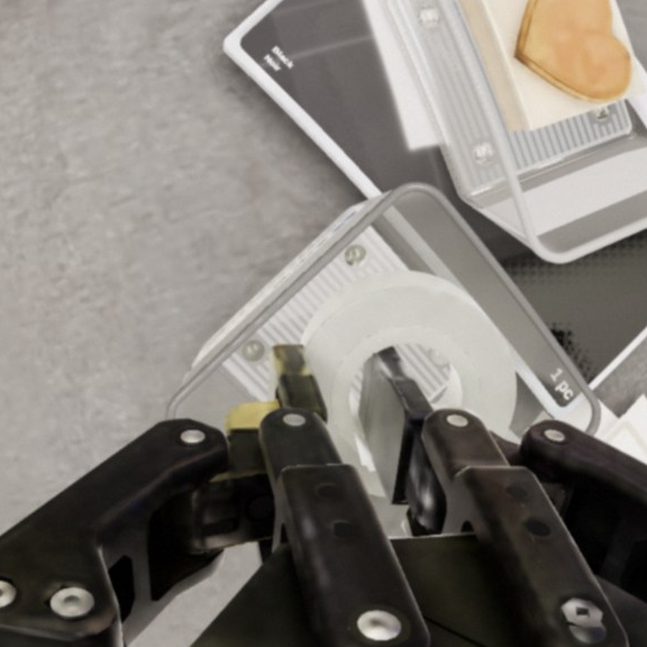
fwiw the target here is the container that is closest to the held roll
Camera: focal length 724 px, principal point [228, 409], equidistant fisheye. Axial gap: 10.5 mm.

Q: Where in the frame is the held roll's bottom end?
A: [399, 372]

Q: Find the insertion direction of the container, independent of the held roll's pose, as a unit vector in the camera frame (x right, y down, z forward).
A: [-0.04, -0.34, 0.94]

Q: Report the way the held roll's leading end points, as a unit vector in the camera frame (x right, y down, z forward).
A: [0.13, -0.38, 0.91]

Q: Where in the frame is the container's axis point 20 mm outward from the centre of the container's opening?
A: [422, 448]

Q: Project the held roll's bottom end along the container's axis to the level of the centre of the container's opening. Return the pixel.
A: [389, 360]

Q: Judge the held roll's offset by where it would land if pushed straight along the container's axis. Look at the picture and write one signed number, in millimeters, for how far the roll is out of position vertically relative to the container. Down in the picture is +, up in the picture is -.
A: -18 mm

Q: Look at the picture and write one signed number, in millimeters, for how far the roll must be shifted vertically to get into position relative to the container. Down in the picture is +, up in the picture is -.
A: +18 mm

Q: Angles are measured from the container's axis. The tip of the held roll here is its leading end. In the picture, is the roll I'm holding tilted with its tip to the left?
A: No

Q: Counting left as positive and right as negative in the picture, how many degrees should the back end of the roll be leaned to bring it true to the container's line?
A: -9.7°

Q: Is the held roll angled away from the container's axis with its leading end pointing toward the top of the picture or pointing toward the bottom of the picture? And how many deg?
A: Up, 3.0 degrees
